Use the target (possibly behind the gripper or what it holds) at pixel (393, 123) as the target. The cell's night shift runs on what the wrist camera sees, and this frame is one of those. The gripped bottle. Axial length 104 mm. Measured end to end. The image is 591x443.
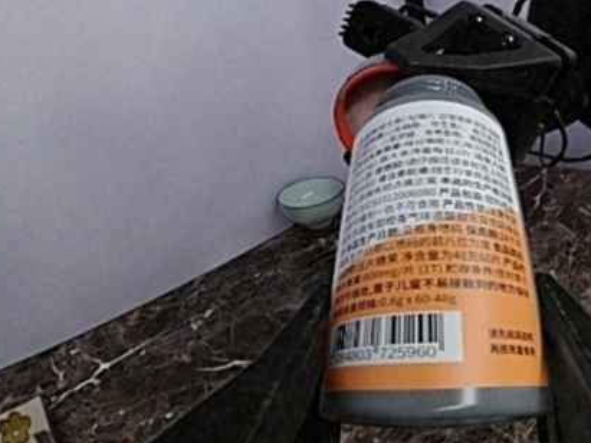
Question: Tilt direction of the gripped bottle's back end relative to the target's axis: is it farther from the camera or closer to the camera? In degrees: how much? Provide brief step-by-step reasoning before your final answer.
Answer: Leading end at [429, 119]
50 mm back along its center line: [432, 234]
If it were straight, that would be at [431, 204]
The difference has a component of 34.2 px farther from the camera
At about 2.65 px/mm, that's 34.2 / 2.65 = 12.9 mm
Its back end leans asin(12.9 / 50) = 15° that way, so its leading end points closer to the camera
Final answer: farther, 15 degrees

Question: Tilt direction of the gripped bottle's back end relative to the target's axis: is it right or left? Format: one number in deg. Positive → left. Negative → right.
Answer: -2

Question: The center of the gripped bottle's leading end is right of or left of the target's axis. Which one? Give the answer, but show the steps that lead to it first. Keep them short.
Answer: Leading end at [429, 119], target at [393, 123]
Gap along the axis ≈ 11.5 mm
Pushed straight in, it lands at [429, 106]
Its miss has a component of 34.4 px right
Scale that way ≈ 2.45 px/mm
Offset = 34.4 / 2.45 = 14.0 mm
Final answer: right

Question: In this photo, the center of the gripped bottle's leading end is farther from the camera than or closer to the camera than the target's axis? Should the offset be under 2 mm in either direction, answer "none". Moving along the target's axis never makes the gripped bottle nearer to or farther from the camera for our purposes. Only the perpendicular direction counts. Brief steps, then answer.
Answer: Leading end at [429, 119], target at [393, 123]
Gap along the axis ≈ 11.5 mm
Pushed straight in, it lands at [429, 106]
Its miss has a component of 19.8 px closer to the camera
Scale that way ≈ 2.19 px/mm
Offset = 19.8 / 2.19 = 9.0 mm
Final answer: closer

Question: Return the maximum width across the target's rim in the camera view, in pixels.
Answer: 111 px

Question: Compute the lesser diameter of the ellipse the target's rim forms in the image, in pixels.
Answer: 97 px

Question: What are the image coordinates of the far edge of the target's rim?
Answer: [391, 170]

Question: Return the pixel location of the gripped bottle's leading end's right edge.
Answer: [484, 121]

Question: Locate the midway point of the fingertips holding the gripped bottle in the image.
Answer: [434, 298]

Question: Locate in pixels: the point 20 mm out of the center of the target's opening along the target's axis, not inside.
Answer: [389, 148]

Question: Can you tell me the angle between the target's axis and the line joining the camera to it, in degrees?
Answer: 28 degrees

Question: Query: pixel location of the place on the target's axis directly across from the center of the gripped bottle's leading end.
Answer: [391, 137]
